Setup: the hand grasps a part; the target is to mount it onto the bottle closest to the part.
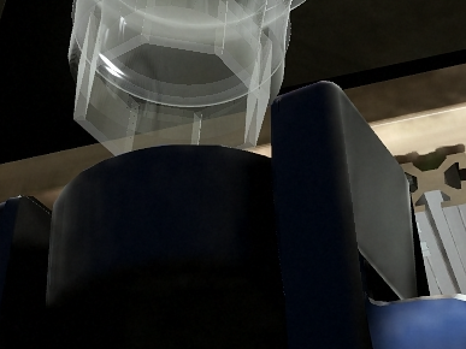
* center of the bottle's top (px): [168, 108]
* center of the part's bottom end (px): [190, 221]
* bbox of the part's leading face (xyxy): [52, 142, 326, 285]
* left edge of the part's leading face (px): [51, 216]
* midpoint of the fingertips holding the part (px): [188, 183]
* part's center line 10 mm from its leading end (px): [189, 304]
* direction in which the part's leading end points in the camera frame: [-0.03, -0.78, 0.62]
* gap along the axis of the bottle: 17.4 mm
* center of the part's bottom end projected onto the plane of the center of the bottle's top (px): [200, 106]

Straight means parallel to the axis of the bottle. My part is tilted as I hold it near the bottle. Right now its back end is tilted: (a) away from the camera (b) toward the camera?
a

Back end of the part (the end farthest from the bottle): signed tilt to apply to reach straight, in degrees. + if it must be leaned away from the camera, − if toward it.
-6°

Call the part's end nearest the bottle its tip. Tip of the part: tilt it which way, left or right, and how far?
5° to the right

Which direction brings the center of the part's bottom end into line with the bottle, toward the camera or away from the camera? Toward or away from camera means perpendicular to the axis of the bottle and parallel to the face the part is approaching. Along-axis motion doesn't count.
away

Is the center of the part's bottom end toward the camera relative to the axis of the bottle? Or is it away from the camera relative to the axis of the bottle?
toward
